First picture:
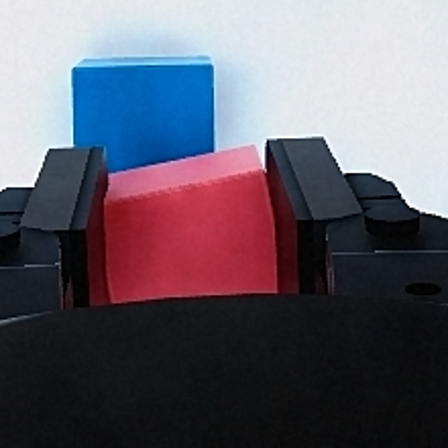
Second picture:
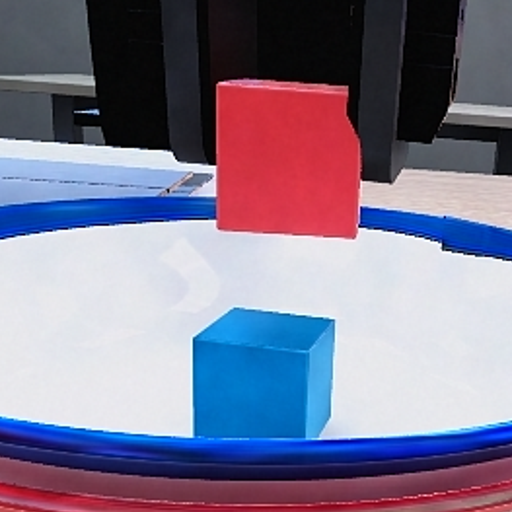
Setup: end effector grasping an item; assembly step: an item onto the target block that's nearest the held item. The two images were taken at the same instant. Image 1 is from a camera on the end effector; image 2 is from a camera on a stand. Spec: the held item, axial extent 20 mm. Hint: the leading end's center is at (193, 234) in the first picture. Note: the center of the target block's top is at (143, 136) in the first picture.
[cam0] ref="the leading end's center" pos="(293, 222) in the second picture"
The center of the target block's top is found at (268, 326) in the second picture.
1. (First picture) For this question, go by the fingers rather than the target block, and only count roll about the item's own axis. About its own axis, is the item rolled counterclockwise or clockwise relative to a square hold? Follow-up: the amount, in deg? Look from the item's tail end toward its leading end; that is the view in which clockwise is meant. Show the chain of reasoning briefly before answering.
Across its leading end, its midline runs from (116, 250) to (271, 218)
Square in the fingers, that would run from (114, 237) to (273, 231)
So it's rolled about 9° counterclockwise
Final answer: counterclockwise, 9°
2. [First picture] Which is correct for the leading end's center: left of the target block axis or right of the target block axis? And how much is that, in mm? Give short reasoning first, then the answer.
Leading end at (193, 234), target block at (143, 136)
Gap along the axis ≈ 21.0 mm
Pushed straight on, it lands at (193, 206)
Its miss has a component of 49.4 px right
Scale that way ≈ 7.02 px/mm
Offset = 49.4 / 7.02 = 7.0 mm
Final answer: right, 7.0 mm
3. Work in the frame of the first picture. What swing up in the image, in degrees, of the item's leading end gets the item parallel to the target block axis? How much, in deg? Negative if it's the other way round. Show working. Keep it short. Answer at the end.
Leading end at (193, 234)
20 mm back along its center line: (194, 271)
If it were straight, that would be at (194, 267)
The difference has a component of 3.2 px down in the image
At about 8.71 px/mm, that's 3.2 / 8.71 = 0.4 mm
Its tail end leans asin(0.4 / 20) = 1° that way, so its leading end points up in the image
Final answer: -1
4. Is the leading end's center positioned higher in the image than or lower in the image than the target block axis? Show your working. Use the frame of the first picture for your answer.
Leading end at (193, 234), target block at (143, 136)
Gap along the axis ≈ 21.0 mm
Pushed straight on, it lands at (193, 206)
Its miss has a component of 70.2 px down in the image
Scale that way ≈ 6.99 px/mm
Offset = 70.2 / 6.99 = 10.0 mm
Final answer: lower
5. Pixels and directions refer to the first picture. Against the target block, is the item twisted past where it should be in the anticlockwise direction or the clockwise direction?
anticlockwise
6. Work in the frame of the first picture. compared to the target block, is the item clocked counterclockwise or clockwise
counterclockwise
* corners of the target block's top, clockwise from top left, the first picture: (70, 66), (213, 63), (217, 206), (74, 209)
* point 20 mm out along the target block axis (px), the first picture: (139, 155)
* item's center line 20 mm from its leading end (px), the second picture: (297, 87)
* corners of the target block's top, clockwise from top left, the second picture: (190, 337), (232, 305), (337, 317), (309, 351)
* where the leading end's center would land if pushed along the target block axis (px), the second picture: (289, 349)
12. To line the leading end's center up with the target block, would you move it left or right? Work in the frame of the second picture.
left
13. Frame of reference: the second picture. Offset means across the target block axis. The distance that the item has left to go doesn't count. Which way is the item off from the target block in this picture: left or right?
right
